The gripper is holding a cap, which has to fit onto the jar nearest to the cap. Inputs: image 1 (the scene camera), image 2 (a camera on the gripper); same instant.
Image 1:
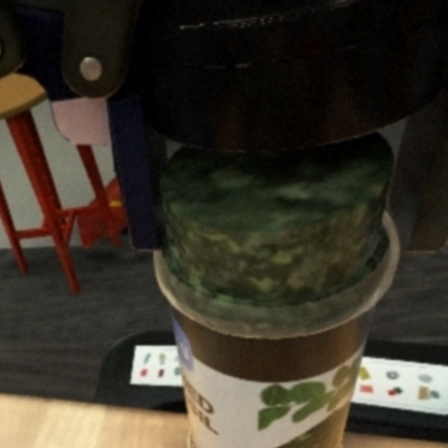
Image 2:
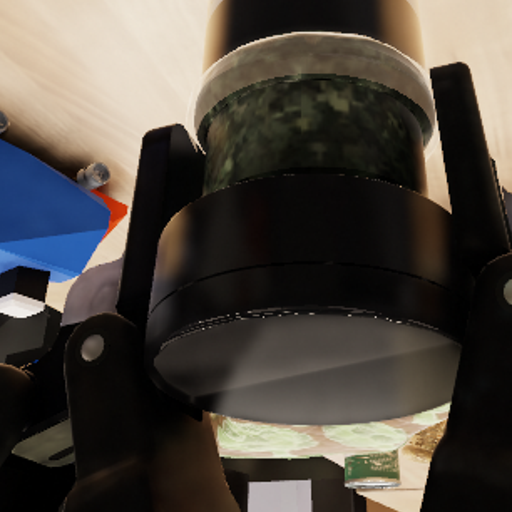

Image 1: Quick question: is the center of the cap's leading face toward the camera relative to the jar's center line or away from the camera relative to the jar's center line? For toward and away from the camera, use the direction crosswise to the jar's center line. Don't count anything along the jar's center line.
Away
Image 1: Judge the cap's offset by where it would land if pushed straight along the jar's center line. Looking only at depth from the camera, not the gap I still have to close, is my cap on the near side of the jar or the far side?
It's on the far side.
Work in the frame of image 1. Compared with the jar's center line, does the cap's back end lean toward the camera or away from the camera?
Away
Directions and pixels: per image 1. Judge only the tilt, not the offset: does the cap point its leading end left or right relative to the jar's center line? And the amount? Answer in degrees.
1° left
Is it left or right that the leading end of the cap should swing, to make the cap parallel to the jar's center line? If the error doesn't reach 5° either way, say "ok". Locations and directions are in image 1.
ok
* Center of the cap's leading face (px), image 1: (280, 91)
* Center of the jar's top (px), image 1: (266, 165)
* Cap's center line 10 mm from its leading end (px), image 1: (283, 34)
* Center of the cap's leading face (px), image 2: (313, 261)
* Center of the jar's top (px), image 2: (315, 226)
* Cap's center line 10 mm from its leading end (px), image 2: (313, 319)
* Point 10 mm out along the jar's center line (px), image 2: (315, 277)
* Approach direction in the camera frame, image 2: [0.00, -0.86, 0.50]
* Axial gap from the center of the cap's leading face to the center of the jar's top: 10.7 mm
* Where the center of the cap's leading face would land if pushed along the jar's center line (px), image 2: (312, 203)
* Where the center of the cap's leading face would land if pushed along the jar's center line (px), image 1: (278, 141)
